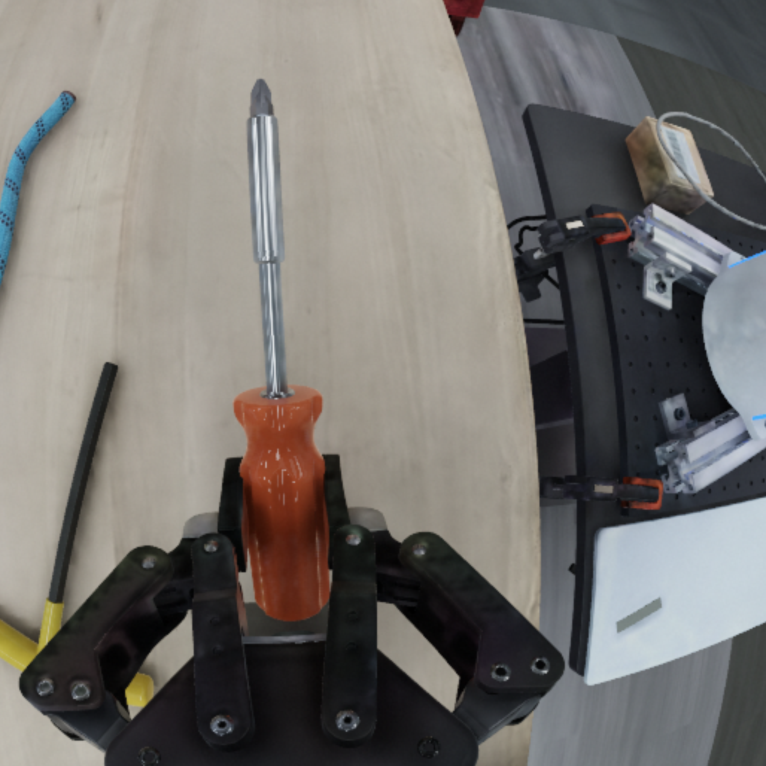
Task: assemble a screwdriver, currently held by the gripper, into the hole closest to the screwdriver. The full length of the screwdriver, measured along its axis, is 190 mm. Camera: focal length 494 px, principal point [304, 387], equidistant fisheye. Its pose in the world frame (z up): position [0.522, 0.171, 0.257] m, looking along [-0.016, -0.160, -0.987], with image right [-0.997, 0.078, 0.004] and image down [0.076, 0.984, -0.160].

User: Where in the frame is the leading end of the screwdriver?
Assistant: [293, 602]
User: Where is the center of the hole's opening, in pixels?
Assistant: [293, 656]
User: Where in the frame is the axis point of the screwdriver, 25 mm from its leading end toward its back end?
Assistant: [288, 551]
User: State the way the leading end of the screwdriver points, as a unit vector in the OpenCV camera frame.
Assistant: [0.05, 0.97, 0.24]
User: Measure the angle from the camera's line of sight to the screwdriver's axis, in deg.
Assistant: 51
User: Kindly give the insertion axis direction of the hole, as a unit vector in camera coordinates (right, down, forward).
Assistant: [0.07, 0.97, 0.25]
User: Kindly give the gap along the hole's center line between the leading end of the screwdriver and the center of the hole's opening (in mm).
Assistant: 10.8
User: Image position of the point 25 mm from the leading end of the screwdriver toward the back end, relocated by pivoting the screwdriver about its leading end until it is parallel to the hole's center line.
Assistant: [287, 551]
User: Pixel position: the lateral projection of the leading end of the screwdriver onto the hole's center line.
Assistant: [291, 636]
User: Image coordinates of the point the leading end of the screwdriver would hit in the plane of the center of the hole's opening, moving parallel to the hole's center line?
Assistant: [295, 622]
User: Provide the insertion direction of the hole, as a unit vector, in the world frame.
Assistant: [0.00, 0.92, -0.40]
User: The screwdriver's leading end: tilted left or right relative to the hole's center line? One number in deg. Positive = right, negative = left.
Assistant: -1
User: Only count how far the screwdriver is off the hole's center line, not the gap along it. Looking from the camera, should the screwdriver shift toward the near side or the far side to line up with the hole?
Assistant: Near side
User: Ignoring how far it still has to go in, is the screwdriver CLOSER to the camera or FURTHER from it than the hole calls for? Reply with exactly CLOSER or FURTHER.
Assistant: FURTHER
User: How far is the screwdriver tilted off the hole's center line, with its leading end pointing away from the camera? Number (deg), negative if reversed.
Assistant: 0
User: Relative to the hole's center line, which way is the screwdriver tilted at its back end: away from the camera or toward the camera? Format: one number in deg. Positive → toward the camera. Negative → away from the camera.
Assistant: 0
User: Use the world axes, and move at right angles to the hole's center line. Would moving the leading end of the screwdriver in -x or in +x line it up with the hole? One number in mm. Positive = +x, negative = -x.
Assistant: 0.9
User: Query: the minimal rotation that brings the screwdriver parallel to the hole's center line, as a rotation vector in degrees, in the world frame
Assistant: [0, 0, 1]
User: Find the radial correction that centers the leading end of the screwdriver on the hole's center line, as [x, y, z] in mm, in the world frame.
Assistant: [0.9, 8.0, 18.4]
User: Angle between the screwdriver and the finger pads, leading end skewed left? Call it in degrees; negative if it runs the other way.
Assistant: 0
